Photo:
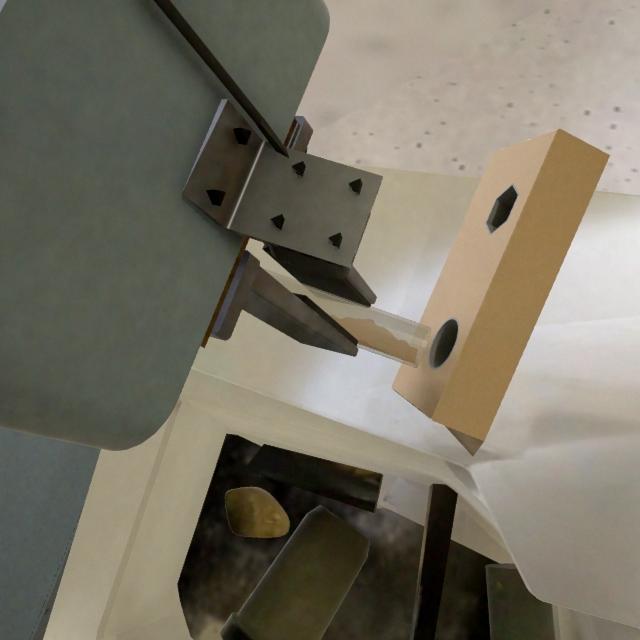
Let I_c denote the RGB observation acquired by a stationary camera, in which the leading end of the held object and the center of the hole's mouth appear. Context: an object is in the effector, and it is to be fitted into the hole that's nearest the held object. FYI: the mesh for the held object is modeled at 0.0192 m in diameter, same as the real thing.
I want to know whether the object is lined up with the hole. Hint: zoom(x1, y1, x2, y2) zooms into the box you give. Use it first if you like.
zoom(320, 270, 530, 480)
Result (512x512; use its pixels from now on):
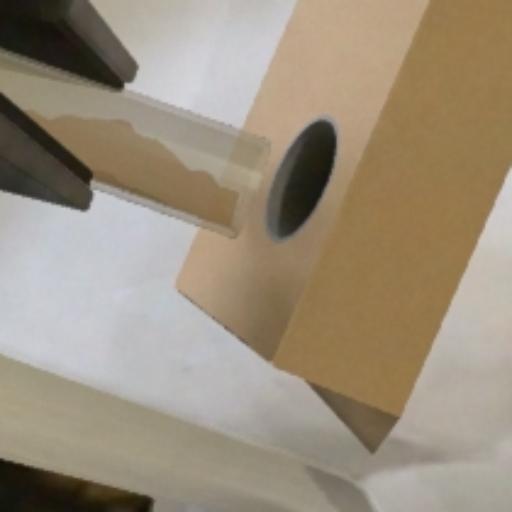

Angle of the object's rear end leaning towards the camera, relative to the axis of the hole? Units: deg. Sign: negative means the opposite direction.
-14.3

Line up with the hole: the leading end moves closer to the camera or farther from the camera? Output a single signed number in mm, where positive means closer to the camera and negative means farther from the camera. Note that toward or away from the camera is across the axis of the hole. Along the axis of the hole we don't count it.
9.5

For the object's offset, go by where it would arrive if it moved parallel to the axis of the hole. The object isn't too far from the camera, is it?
Yes, it is.

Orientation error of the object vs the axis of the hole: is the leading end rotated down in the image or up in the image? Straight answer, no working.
up

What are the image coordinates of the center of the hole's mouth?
(300, 178)

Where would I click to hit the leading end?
(252, 189)

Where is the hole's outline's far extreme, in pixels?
(278, 169)

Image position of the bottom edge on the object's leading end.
(234, 239)

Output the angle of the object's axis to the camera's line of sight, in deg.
82.9

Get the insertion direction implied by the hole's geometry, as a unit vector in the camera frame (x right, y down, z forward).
[0.91, 0.38, 0.20]

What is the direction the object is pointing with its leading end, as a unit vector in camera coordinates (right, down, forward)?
[0.94, 0.33, -0.05]

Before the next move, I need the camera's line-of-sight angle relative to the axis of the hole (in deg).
67.1

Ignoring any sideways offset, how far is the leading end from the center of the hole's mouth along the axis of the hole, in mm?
3.7 mm

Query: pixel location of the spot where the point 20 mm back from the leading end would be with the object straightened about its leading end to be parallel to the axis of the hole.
(154, 148)

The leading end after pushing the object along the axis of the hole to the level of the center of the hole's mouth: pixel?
(270, 196)

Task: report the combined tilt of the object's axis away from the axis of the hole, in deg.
14.7
